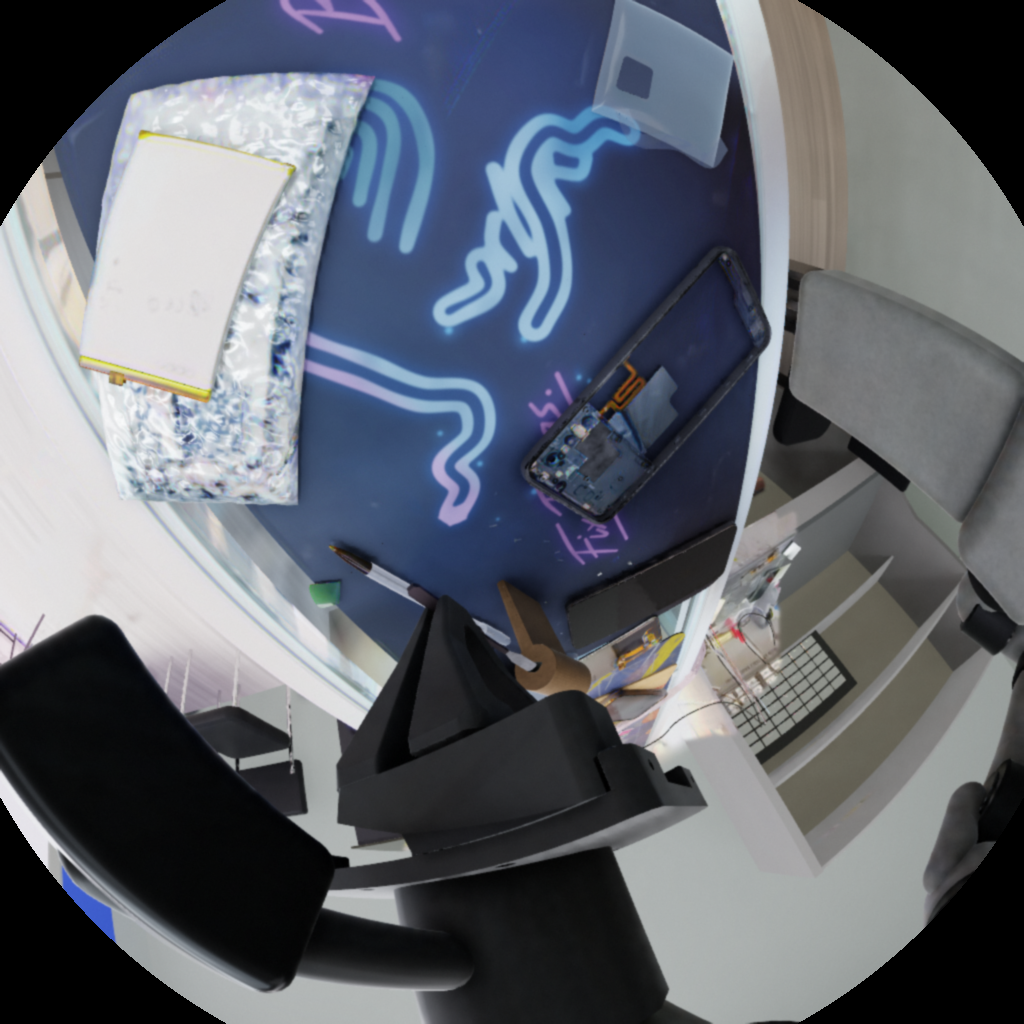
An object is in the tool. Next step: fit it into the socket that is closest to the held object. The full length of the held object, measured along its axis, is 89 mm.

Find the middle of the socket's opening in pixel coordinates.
(534, 667)

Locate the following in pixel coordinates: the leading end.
(533, 668)

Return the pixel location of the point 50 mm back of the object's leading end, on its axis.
(474, 631)

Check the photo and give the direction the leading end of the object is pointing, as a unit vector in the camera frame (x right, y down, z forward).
[0.53, 0.59, 0.61]

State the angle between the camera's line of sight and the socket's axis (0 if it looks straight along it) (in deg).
34°

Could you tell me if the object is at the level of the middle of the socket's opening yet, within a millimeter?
no

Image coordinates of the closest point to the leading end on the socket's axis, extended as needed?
(525, 663)

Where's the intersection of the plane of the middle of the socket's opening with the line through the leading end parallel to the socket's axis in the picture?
(542, 671)

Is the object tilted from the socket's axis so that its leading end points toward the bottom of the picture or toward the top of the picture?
down

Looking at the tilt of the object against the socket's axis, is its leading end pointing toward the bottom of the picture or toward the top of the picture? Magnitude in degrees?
down, 6°

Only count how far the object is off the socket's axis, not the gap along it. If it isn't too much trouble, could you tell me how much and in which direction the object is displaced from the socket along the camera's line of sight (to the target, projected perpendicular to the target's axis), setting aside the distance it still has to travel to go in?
5.6 mm toward the camera

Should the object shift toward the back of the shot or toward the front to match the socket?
Toward the back

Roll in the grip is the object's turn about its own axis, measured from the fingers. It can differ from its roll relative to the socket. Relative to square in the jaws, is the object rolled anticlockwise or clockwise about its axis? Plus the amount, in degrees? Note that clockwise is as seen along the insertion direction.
anticlockwise, 8°

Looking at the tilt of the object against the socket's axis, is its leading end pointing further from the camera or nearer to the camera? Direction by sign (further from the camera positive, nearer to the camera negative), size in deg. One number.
-1

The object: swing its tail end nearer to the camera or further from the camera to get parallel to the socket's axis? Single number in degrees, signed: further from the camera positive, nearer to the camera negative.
-1

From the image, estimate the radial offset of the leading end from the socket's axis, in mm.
5.7 mm
